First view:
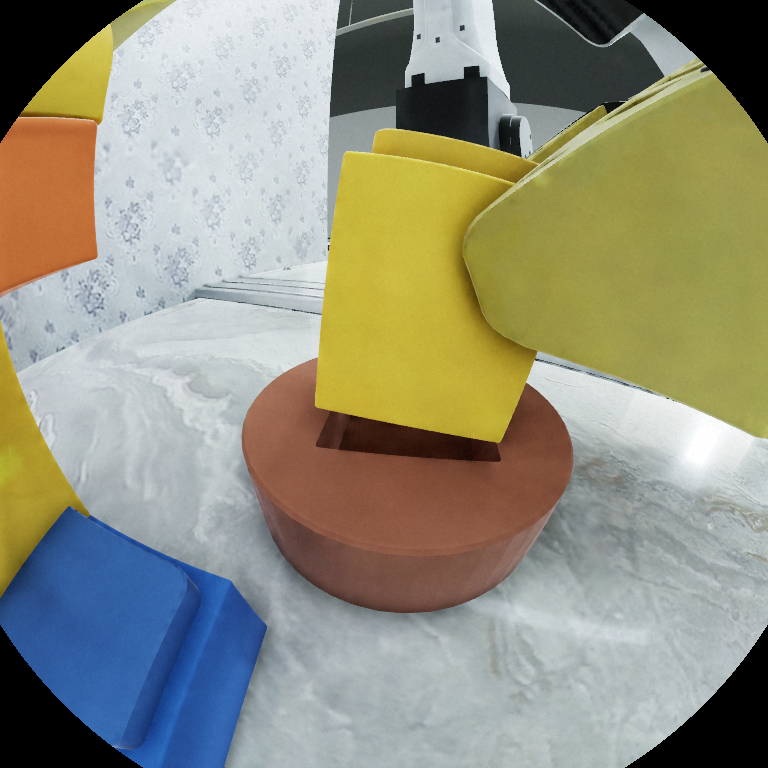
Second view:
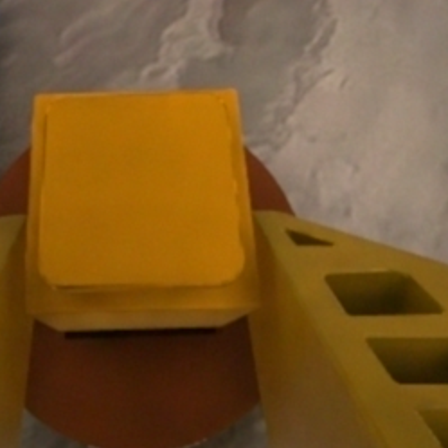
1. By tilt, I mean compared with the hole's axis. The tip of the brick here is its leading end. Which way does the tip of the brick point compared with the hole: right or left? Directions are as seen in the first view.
Left
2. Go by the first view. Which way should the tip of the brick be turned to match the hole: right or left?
Right
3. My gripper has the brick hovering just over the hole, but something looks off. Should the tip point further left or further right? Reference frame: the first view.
Further right.
